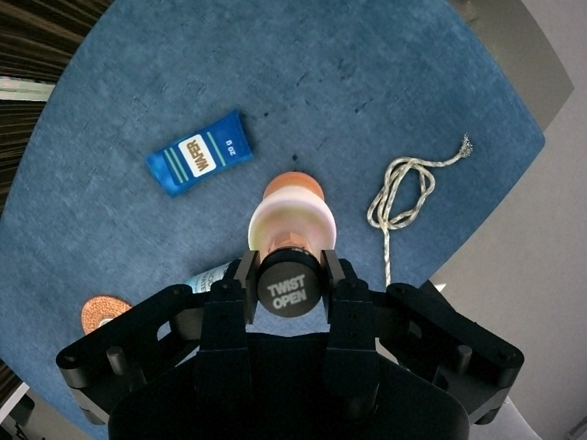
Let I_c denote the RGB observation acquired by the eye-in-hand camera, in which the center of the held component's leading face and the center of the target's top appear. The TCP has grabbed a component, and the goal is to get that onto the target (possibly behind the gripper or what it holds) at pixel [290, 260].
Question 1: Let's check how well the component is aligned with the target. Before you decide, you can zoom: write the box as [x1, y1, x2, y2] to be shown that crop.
[220, 190, 360, 330]
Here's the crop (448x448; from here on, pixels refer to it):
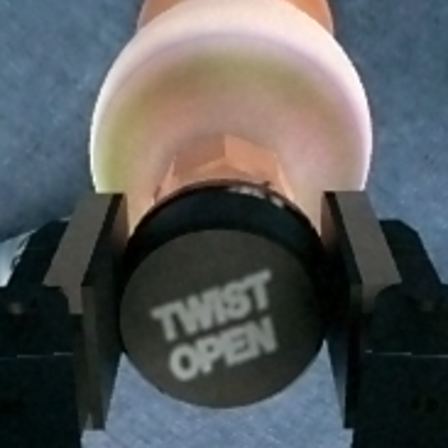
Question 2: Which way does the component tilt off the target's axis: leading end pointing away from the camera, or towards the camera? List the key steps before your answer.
Leading end at (225, 275)
10 mm back along its center line: (224, 302)
If it were straight, that would be at (224, 305)
The difference has a component of 2.8 px towards the camera
At about 5.82 px/mm, that's 2.8 / 5.82 = 0.5 mm
Its tail end leans asin(0.5 / 10) = 3° that way, so its leading end points away from the camera
Final answer: away
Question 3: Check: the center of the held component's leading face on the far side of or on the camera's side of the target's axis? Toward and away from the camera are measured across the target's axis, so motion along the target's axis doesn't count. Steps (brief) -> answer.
Leading end at (225, 275), target at (225, 225)
Gap along the axis ≈ 26.9 mm
Pushed straight on, it lands at (225, 210)
Its miss has a component of 14.7 px towards the camera
Scale that way ≈ 4.93 px/mm
Offset = 14.7 / 4.93 = 3.0 mm
Final answer: camera's side
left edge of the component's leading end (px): (122, 273)
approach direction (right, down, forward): [-0.01, -0.28, 0.96]
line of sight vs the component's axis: 24°
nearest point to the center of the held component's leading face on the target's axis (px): (224, 292)
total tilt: 3°
